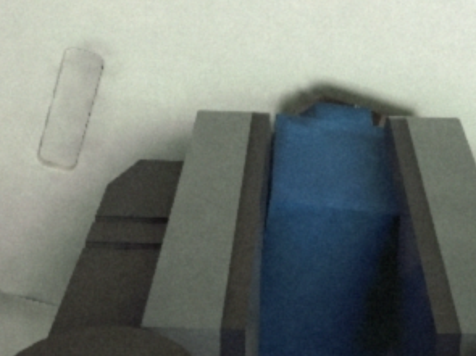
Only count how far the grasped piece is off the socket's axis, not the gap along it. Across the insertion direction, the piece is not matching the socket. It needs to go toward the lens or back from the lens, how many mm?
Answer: Back from the lens, 2 mm.
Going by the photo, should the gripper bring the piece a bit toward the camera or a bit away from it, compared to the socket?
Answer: A bit away from the camera, 2 mm.
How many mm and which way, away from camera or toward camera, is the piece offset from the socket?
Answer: 2 mm toward the camera.
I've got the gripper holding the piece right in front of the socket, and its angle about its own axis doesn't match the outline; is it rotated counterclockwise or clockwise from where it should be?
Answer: It's rotated 10° counterclockwise from where it should be.
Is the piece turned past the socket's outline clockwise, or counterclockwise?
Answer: counterclockwise
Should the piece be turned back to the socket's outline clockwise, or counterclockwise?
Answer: clockwise
